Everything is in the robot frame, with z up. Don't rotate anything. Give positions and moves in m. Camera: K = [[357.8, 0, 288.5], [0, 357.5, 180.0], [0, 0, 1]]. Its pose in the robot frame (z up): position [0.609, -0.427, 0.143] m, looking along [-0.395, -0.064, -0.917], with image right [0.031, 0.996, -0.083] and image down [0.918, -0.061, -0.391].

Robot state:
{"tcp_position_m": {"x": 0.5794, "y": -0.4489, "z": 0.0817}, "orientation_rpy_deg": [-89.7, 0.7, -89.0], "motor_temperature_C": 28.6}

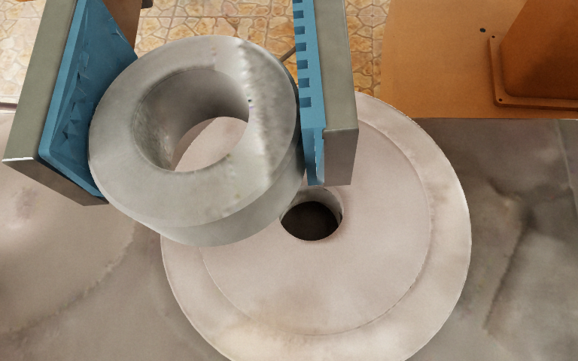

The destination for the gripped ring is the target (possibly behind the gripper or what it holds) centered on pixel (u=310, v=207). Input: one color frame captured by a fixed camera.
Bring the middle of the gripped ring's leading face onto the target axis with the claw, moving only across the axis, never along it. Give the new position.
{"x": 0.5786, "y": -0.4280, "z": 0.0817}
